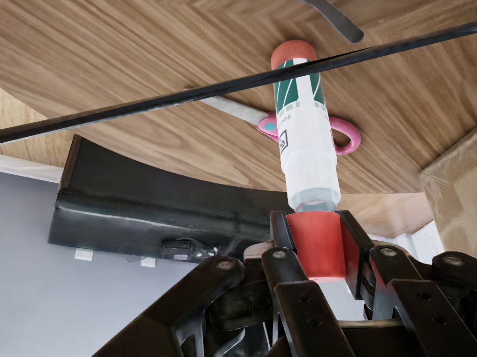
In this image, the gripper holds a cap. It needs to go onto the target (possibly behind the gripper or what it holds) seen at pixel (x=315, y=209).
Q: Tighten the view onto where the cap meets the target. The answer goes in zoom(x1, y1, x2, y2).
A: zoom(230, 140, 370, 280)
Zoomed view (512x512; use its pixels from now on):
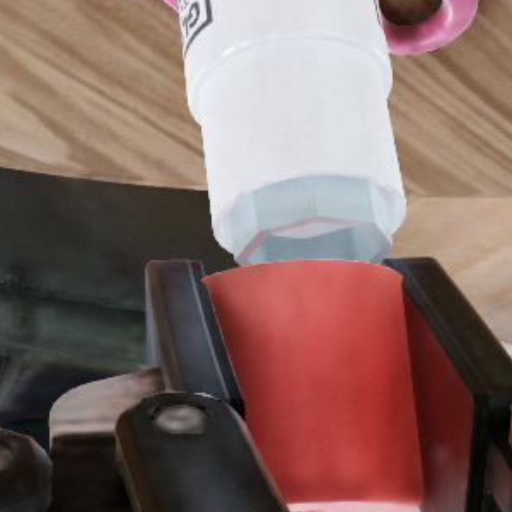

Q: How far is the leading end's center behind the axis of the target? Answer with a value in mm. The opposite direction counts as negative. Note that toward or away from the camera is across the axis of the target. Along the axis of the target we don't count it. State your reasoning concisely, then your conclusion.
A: Leading end at [293, 289], target at [313, 254]
Gap along the axis ≈ 3.0 mm
Pushed straight on, it lands at [290, 267]
Its miss has a component of 10.0 px away from the viewer
Scale that way ≈ 3.75 px/mm
Offset = 10.0 / 3.75 = 2.7 mm
So: 2.7

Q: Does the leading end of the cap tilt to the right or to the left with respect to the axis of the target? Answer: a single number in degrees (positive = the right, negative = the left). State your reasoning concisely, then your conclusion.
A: Leading end at [293, 289]
20 mm back along its center line: [308, 455]
If it were straight, that would be at [314, 446]
The difference has a component of 7.7 px to the left
At about 8.84 px/mm, that's 7.7 / 8.84 = 0.9 mm
Its rear end leans asin(0.9 / 20) = 3° that way, so its leading end points to the right
So: 3

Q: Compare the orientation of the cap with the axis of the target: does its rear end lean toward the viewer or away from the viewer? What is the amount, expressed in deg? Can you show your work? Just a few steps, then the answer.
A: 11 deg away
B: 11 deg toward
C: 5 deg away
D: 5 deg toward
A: If it were straight, the cap would be seen about 64° from end-on
It's seen about 75° from end-on
Its rear end leans 75 - 64 = 11° away from the viewer, so its leading end points toward the viewer
So: A
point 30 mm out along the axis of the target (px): [349, 497]
